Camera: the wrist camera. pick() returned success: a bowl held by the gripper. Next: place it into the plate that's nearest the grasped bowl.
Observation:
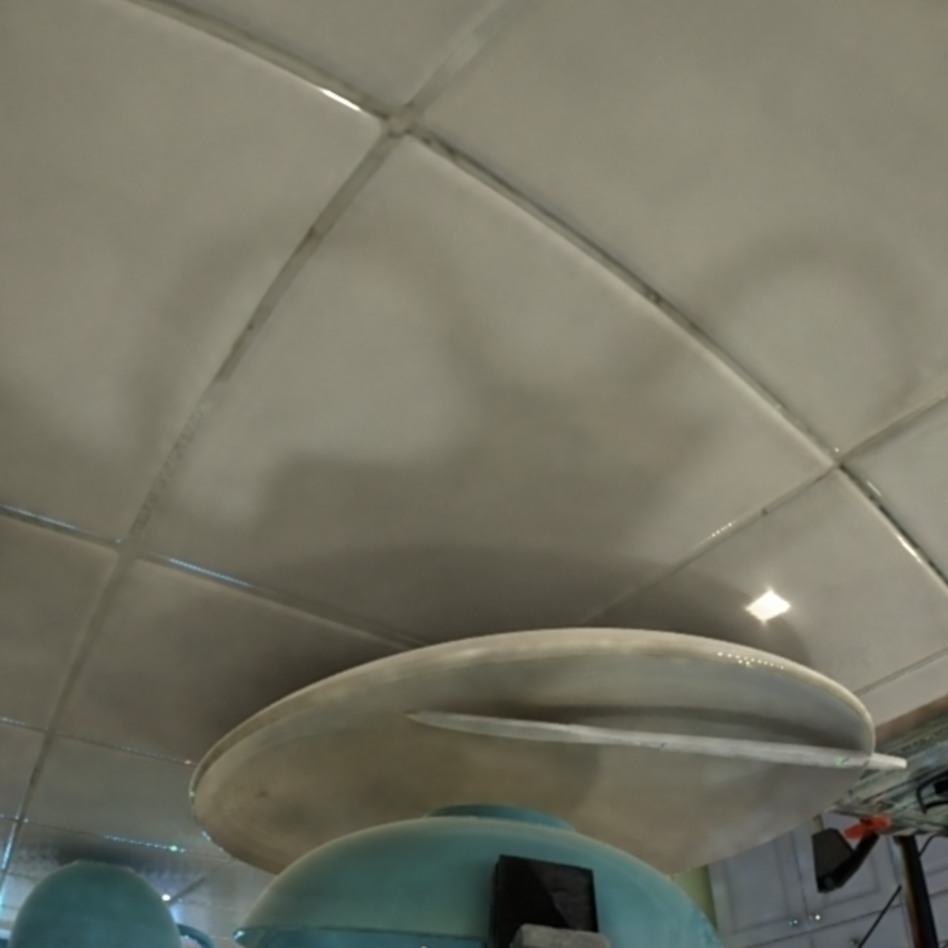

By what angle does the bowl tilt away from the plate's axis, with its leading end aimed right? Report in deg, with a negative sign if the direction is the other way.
+9

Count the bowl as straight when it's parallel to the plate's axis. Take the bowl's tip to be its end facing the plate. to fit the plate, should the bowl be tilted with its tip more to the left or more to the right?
left

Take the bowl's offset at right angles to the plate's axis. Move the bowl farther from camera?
Yes

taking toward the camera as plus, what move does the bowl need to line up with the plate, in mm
-10.2 mm
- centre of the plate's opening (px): (536, 823)
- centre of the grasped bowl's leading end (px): (498, 831)
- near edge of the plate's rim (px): (534, 655)
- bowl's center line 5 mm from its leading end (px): (497, 846)
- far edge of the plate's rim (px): (537, 895)
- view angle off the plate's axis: 72°
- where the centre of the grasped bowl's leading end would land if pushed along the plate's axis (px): (497, 816)
